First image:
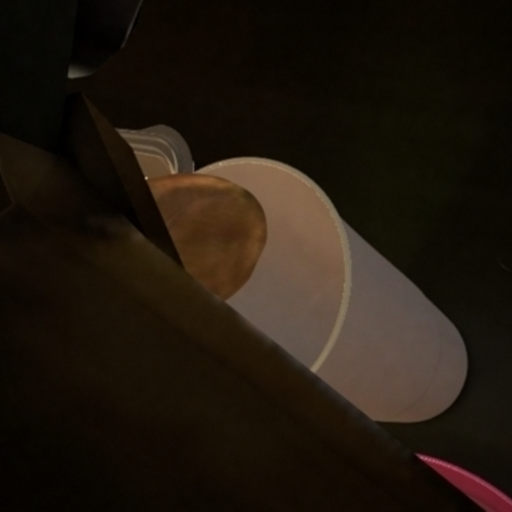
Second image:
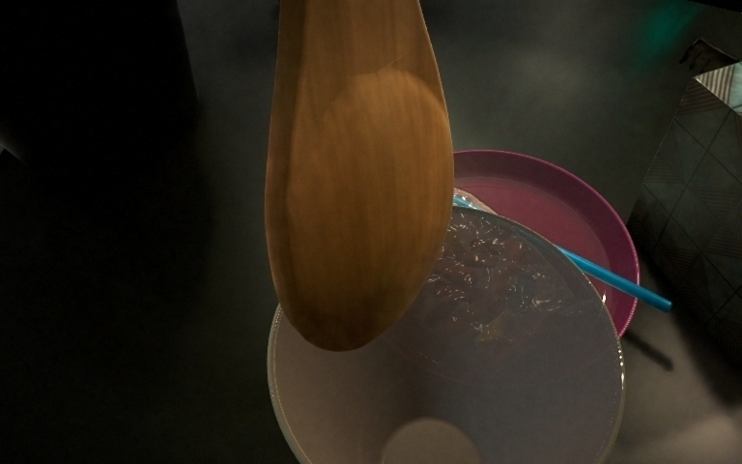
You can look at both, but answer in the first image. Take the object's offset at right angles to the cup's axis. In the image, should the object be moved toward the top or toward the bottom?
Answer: Bottom
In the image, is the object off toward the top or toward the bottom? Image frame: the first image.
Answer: Top
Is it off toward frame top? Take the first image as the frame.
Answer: Yes
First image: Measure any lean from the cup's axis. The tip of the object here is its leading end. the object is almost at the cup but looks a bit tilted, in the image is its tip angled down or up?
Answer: its tip is angled up.
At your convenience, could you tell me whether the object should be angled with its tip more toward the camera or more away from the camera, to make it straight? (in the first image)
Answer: Toward
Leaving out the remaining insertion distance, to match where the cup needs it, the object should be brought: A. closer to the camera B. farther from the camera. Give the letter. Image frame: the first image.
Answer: B
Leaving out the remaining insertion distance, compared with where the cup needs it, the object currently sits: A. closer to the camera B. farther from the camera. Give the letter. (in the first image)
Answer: A
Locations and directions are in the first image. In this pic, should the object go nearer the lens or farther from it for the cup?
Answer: Farther
